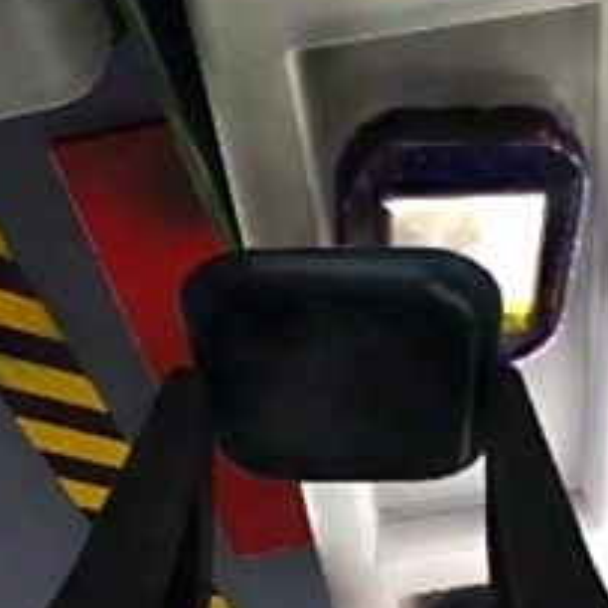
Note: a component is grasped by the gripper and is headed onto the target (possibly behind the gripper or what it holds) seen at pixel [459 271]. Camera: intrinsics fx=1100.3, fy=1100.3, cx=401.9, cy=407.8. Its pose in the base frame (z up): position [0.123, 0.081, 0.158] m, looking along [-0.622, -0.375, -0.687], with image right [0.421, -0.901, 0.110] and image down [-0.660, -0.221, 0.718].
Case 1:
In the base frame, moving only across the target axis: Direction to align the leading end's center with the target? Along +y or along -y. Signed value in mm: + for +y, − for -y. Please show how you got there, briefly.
Move right ≈ 18.1 mm, along [0.54, -0.84, 0.00]
Move farther from the camera ≈ 14.3 mm, along [-0.84, -0.54, 0.00]
y: 18.1 × -0.84 + 14.3 × -0.54 = -22.9 mm
=> -22.9
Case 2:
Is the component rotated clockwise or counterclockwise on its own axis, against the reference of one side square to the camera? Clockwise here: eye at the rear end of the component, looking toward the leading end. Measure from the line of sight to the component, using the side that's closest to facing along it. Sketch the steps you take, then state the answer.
Across its leading end, its midline runs from (196, 374) to (498, 371)
Square to the camera, that would run from (194, 368) to (497, 378)
So it's rolled about 4° counterclockwise
=> Counterclockwise
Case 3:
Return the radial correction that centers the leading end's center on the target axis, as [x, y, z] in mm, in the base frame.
[-2.3, -23.0, 0.0]
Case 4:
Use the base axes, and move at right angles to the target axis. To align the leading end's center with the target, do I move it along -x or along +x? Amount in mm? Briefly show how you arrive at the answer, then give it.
Move right ≈ 18.1 mm, along [0.54, -0.84, 0.00]
Move farther from the camera ≈ 14.3 mm, along [-0.84, -0.54, 0.00]
x: 18.1 × 0.54 + 14.3 × -0.84 = -2.2 mm
=> 2.2 mm -x
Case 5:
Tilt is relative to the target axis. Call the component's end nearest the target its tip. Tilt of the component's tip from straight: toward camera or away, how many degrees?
Toward, 7°
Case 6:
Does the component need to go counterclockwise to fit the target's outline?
No
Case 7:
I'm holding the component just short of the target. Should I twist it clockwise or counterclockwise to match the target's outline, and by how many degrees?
Clockwise, 2 degrees.
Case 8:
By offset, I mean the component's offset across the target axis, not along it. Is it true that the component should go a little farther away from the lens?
Yes
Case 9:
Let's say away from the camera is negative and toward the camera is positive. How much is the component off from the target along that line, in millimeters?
+14.3 mm
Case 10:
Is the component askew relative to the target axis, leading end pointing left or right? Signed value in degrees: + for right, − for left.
7
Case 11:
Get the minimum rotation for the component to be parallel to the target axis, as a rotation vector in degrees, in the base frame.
[2, 10, 0]
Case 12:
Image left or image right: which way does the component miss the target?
Image left
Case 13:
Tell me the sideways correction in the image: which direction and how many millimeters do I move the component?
Right, 18.1 mm
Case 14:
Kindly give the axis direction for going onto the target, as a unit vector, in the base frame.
[0.00, 0.00, -1.00]
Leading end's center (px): (346, 373)
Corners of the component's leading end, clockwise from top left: (161, 247), (510, 243), (488, 469), (222, 472)
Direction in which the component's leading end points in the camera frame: [0.00, -0.81, 0.59]
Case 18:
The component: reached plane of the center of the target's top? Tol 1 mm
No
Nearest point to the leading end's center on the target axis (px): (494, 423)
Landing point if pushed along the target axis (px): (330, 219)
